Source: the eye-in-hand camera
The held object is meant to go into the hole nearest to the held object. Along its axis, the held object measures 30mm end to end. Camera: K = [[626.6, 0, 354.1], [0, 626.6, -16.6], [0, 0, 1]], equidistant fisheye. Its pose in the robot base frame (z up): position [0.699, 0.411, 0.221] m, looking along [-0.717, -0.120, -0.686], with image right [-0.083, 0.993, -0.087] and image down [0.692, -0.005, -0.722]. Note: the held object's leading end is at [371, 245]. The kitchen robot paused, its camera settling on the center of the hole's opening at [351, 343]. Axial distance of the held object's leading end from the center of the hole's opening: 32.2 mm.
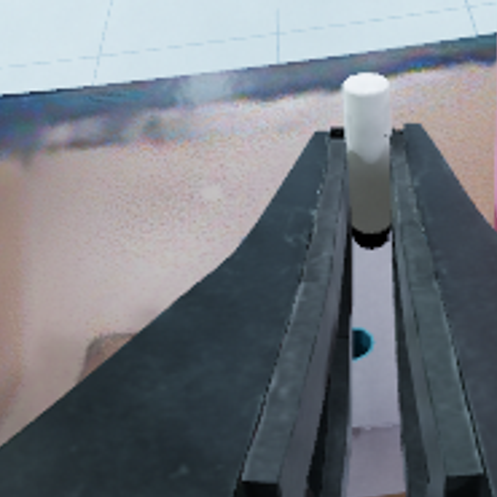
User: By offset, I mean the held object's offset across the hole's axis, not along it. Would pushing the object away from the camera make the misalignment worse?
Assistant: No
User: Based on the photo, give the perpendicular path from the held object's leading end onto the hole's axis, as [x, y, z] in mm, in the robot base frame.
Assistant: [-5.0, -5.0, -2.6]
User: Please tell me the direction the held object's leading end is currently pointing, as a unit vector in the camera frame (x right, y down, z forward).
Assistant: [0.04, 0.95, 0.30]
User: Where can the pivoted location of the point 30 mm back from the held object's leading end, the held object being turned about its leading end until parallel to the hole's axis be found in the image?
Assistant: [366, 81]
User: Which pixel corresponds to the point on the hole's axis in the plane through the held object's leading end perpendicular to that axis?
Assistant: [345, 223]
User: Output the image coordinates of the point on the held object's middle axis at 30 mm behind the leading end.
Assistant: [365, 83]
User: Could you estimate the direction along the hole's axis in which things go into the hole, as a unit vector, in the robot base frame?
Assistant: [0.46, -0.01, -0.89]
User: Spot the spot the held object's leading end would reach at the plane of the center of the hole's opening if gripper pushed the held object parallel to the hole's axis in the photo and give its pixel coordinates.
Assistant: [373, 366]
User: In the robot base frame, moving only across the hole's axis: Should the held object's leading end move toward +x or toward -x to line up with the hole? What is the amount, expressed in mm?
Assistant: -x, 5.0 mm
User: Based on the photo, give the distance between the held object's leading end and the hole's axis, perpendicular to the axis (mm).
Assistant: 7.5 mm
